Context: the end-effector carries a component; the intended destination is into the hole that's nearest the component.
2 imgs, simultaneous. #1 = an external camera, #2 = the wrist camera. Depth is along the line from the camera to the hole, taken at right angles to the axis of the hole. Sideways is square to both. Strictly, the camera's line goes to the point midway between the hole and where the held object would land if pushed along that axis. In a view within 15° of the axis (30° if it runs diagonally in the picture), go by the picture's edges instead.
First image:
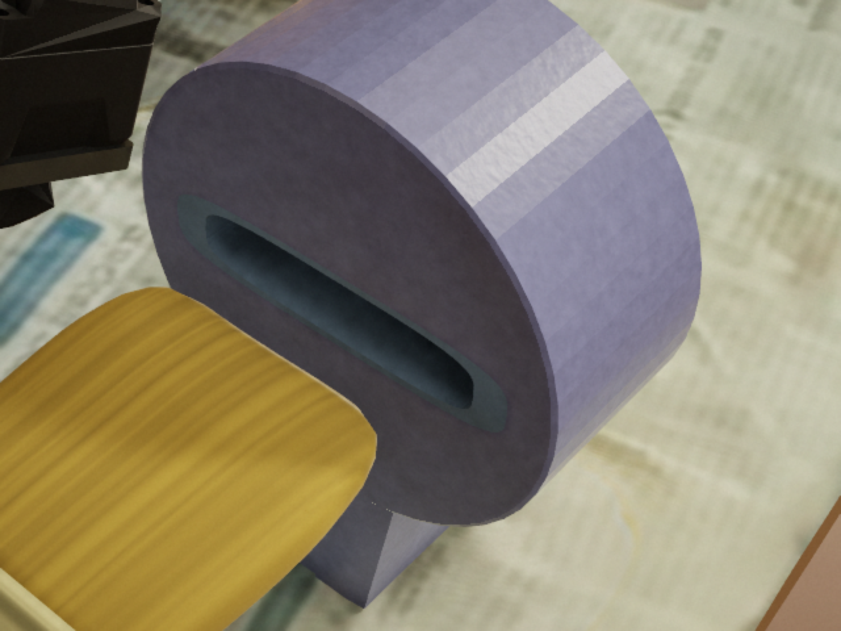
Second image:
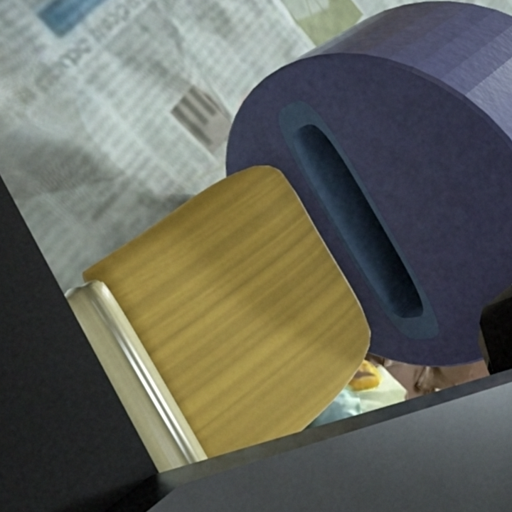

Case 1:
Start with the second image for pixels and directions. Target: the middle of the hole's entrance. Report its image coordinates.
(357,223)
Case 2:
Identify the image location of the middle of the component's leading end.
(326,249)
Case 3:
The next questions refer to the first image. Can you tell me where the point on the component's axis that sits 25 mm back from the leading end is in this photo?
(169,445)
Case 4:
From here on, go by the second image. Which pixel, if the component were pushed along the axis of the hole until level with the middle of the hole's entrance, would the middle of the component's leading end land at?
(356,223)
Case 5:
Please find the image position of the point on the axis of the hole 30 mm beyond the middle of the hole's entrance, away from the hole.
(291,280)
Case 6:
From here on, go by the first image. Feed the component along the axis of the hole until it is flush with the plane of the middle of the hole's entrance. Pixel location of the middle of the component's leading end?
(333,309)
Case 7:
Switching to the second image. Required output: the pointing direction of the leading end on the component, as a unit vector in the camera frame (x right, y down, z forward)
[0.77, -0.46, 0.43]
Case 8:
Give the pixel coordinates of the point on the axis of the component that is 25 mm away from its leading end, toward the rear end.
(260,298)
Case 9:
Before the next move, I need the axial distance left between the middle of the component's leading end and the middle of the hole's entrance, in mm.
14.3
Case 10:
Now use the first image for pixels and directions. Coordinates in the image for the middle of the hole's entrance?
(333,308)
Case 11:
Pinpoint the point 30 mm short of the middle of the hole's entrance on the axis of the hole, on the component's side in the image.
(212,407)
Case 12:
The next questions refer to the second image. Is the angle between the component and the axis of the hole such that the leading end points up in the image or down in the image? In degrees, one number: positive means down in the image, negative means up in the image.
3
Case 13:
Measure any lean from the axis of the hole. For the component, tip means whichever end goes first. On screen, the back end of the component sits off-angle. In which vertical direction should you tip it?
Down
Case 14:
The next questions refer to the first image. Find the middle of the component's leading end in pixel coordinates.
(277,354)
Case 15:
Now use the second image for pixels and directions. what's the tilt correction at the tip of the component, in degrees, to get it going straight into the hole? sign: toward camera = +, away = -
-4°
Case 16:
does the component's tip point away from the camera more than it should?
no
